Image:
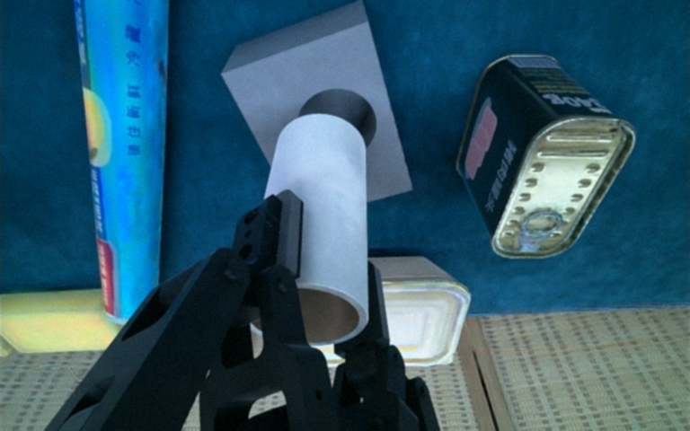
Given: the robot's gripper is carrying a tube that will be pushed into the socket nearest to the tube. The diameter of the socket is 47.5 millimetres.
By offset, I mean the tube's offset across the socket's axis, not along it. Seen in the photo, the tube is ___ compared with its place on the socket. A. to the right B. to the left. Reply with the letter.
B

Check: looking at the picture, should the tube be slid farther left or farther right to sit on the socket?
Farther right

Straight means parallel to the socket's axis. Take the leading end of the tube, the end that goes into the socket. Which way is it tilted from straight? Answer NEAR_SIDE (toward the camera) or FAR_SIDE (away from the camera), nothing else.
NEAR_SIDE

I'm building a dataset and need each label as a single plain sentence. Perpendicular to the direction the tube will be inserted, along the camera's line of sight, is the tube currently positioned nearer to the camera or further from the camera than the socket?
It is positioned nearer to the camera.

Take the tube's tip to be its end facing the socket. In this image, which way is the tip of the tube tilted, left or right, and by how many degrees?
Right, 3 degrees

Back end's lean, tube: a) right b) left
b

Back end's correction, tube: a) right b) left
a
